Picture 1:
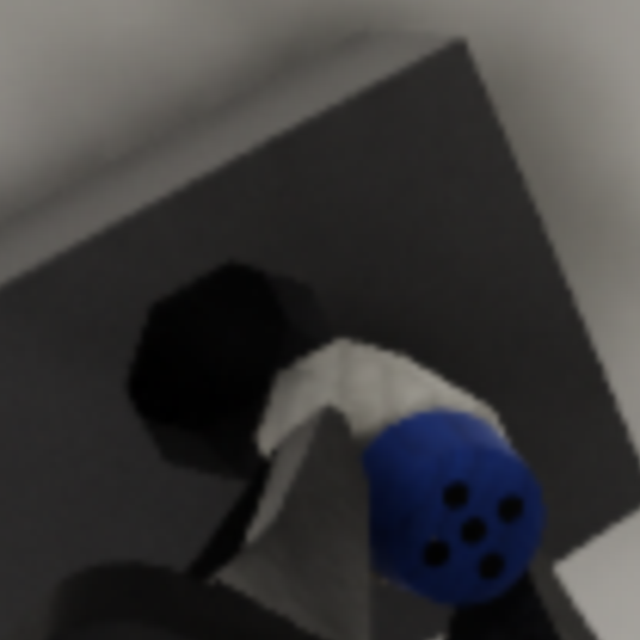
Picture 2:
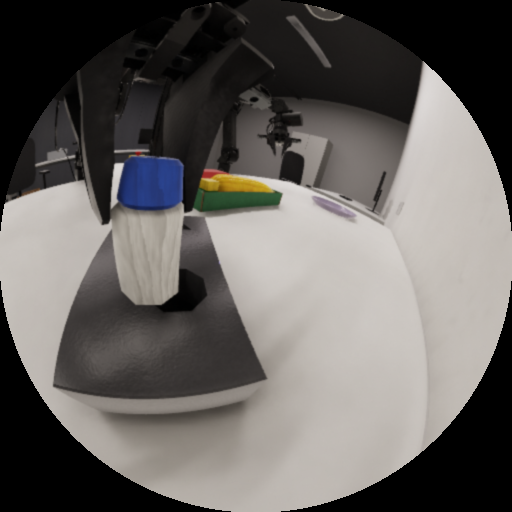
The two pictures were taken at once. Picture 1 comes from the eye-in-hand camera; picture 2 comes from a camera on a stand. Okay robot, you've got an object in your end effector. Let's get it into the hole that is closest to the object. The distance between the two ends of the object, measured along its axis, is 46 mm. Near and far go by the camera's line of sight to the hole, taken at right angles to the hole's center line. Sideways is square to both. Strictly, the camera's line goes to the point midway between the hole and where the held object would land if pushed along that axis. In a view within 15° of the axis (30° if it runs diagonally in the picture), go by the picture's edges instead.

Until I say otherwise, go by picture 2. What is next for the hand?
Swing the object's rear end 3° to the left, pivoting on its leading end. Move the object 11 mm to the right and 7 mm away from the viewer. Then push it straight in.
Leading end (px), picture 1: (342, 425)
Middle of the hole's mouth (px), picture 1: (237, 373)
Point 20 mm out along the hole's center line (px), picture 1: (283, 412)
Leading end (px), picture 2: (150, 286)
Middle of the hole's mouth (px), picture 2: (175, 287)
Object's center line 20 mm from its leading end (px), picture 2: (148, 239)
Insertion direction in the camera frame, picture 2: [-0.25, 0.83, 0.50]
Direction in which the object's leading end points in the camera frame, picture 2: [-0.28, 0.84, 0.46]
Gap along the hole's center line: 9 mm
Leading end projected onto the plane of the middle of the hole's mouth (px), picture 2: (153, 301)
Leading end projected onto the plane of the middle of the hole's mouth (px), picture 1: (320, 409)
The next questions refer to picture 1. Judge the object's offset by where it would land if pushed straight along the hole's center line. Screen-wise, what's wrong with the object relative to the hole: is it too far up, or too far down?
It's too far down on the screen.
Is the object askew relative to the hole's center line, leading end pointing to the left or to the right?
Right
